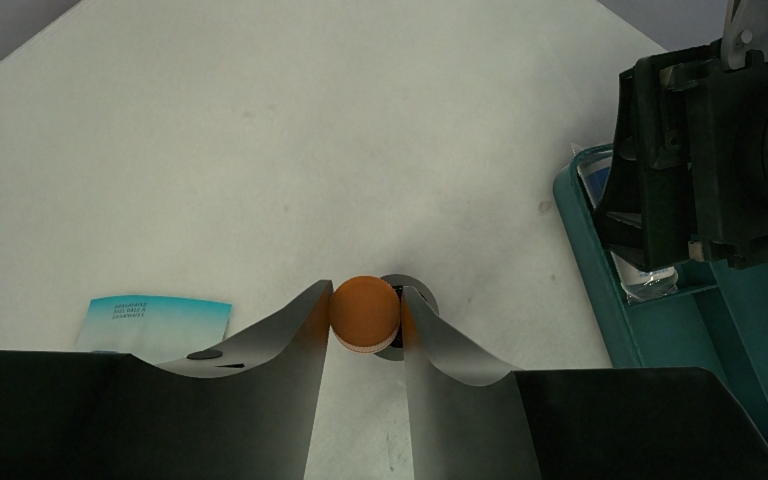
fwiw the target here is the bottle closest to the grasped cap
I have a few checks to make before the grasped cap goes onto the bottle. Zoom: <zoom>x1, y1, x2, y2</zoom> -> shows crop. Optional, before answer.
<zoom>250, 220, 490, 460</zoom>
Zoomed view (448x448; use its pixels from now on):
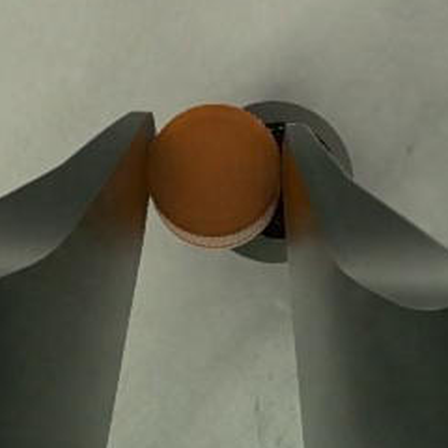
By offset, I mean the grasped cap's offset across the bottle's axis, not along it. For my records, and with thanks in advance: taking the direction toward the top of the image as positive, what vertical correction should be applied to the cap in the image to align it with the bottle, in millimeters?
+1.2 mm
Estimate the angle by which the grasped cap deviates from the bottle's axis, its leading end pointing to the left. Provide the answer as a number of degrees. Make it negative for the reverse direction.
-1.8
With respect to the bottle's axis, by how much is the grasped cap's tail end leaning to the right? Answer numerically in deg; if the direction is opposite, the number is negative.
-1.8
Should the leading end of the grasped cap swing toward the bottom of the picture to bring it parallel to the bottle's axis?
no
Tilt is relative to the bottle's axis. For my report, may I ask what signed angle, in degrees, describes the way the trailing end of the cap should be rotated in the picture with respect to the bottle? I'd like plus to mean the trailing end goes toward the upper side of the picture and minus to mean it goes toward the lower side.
-12.1°
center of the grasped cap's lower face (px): (216, 184)
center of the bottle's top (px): (286, 178)
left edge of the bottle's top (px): (235, 178)
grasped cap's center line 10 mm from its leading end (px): (214, 173)
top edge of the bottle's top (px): (286, 127)
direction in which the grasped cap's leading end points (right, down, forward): [-0.01, 0.41, 0.91]
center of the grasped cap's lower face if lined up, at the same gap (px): (287, 178)
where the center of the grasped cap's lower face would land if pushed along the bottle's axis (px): (216, 184)
